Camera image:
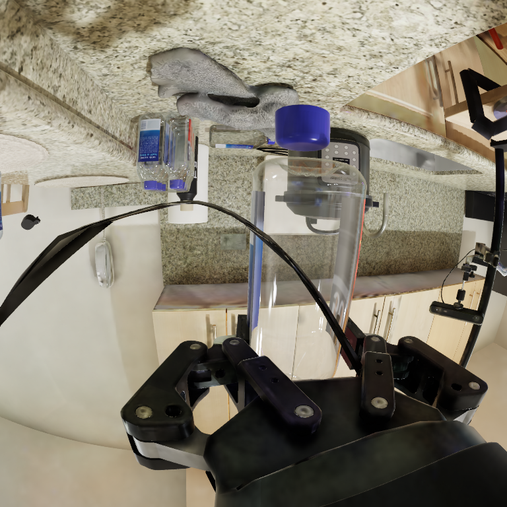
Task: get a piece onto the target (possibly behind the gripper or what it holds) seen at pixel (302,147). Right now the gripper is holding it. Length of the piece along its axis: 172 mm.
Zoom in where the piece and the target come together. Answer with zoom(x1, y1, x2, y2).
zoom(210, 80, 470, 340)
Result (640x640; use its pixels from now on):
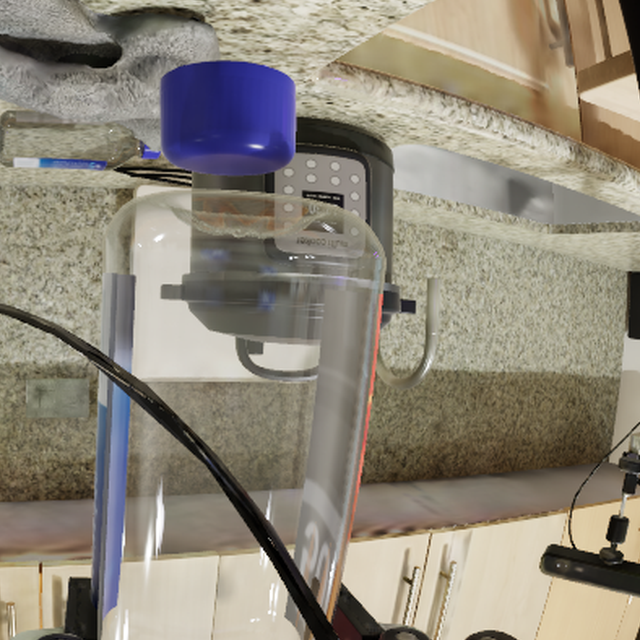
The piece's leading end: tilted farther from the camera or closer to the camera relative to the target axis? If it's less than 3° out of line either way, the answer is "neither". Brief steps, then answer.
If it were straight, the piece would be seen about 81° from end-on
It's seen about 83° from end-on
Its back end leans 83 - 81 = 2° farther from the camera, so its leading end points closer to the camera
Answer: neither
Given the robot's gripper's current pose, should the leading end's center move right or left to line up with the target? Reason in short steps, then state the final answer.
Leading end at (242, 204), target at (228, 165)
Gap along the axis ≈ 8.3 mm
Pushed straight on, it lands at (242, 170)
Its miss has a component of 14.6 px right
Scale that way ≈ 4.35 px/mm
Offset = 14.6 / 4.35 = 3.4 mm
Answer: Left
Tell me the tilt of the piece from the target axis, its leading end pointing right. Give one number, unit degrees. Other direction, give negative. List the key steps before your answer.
Leading end at (242, 204)
50 mm back along its center line: (228, 414)
If it were straight, that would be at (235, 416)
The difference has a component of 6.2 px left
At about 4.16 px/mm, that's 6.2 / 4.16 = 1.5 mm
Its back end leans asin(1.5 / 50) = 2° that way, so its leading end points right
Answer: 2
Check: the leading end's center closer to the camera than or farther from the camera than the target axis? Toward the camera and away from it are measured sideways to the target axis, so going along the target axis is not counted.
Farther
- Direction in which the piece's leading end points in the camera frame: [0.04, -0.97, -0.24]
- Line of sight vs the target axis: 77°
